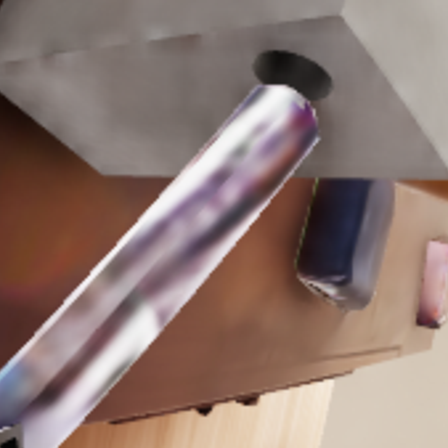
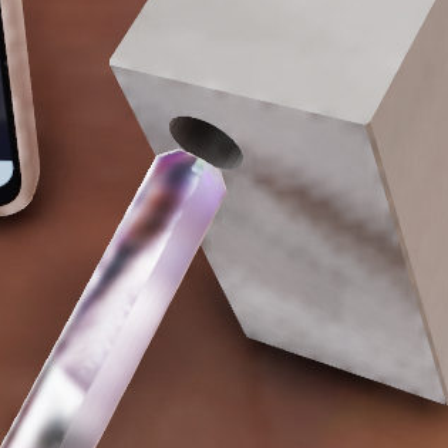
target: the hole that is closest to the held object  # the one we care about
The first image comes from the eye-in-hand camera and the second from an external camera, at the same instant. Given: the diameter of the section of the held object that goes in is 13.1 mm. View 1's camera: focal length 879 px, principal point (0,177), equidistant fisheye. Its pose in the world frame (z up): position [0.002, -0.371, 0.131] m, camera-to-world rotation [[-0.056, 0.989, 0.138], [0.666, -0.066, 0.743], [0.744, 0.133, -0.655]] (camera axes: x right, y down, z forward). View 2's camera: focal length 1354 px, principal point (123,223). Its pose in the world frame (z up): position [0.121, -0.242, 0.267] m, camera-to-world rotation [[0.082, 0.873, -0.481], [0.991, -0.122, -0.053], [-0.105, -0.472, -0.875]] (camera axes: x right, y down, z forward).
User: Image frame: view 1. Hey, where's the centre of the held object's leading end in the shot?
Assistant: (295,102)
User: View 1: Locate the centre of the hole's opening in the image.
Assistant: (292,76)
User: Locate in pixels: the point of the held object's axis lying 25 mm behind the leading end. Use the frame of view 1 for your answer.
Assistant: (196,221)
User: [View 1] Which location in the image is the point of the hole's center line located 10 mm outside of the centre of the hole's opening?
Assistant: (274,129)
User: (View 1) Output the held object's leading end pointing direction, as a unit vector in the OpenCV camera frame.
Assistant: [0.67, -0.73, 0.10]
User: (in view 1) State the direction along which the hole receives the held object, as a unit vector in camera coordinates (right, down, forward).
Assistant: [0.41, -0.86, 0.29]
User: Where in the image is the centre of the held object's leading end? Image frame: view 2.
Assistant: (198,160)
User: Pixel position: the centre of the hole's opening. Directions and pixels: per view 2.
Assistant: (205,143)
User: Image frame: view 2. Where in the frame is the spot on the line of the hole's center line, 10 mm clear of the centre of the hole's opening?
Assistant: (178,190)
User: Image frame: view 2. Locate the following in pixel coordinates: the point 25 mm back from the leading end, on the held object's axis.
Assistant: (127,296)
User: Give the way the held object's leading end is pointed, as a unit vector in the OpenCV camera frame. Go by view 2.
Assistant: [0.47, -0.88, 0.03]
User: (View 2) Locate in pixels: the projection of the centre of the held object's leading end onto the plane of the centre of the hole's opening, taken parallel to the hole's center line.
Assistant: (210,140)
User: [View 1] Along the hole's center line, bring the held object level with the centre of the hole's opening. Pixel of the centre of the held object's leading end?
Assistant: (302,80)
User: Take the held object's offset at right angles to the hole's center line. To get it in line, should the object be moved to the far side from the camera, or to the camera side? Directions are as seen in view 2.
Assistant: To the far side from the camera, 1.7 mm.
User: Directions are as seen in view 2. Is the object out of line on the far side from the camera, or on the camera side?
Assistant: On the camera side, 1.7 mm.
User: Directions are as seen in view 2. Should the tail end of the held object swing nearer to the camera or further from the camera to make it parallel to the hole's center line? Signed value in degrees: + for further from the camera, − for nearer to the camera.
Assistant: -20.0
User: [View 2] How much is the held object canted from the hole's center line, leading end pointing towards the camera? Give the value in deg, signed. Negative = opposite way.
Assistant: 20.0
